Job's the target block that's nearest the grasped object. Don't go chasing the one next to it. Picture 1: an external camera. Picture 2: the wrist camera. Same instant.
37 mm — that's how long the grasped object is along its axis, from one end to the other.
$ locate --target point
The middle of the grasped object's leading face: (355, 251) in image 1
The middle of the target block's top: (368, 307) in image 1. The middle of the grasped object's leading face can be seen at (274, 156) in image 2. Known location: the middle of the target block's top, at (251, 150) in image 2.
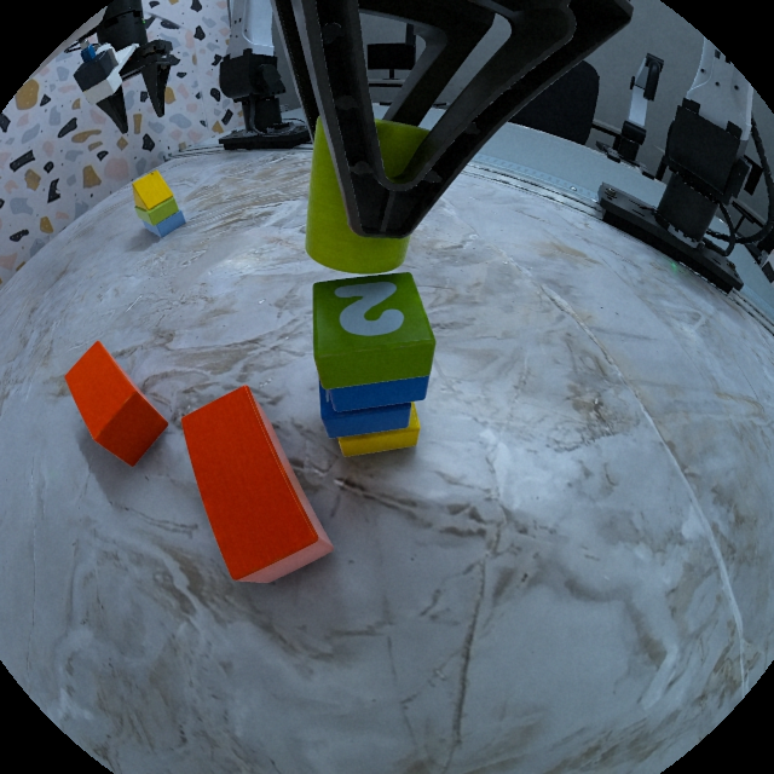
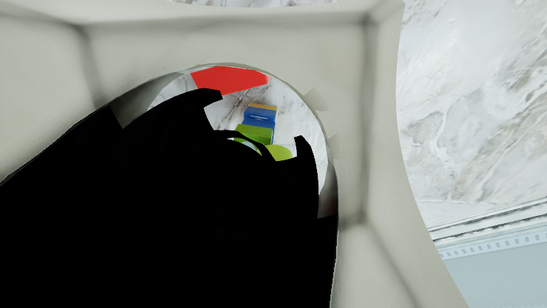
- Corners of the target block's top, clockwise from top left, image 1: (311, 281), (411, 269), (439, 340), (313, 358)
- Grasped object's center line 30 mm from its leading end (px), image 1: (372, 148)
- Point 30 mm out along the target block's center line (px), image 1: (363, 196)
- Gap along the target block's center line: 5.4 mm
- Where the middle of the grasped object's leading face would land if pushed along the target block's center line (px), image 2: (274, 152)
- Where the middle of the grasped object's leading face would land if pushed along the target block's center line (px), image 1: (356, 266)
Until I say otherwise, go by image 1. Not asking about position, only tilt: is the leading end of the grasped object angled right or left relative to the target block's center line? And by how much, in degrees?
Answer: Left, 11 deg
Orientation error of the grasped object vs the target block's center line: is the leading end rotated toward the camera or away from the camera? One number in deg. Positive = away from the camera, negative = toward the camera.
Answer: -7
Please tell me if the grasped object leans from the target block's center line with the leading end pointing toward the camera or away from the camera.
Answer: Toward
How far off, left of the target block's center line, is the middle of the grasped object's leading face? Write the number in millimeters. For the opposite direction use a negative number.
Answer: 2.6
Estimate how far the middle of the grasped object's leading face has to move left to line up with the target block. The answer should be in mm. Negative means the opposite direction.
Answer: -2.6
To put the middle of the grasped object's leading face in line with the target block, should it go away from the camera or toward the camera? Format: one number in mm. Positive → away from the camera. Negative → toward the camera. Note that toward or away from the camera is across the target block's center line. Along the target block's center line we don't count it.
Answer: -18.4
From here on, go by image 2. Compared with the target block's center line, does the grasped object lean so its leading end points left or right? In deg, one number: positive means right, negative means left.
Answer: -7
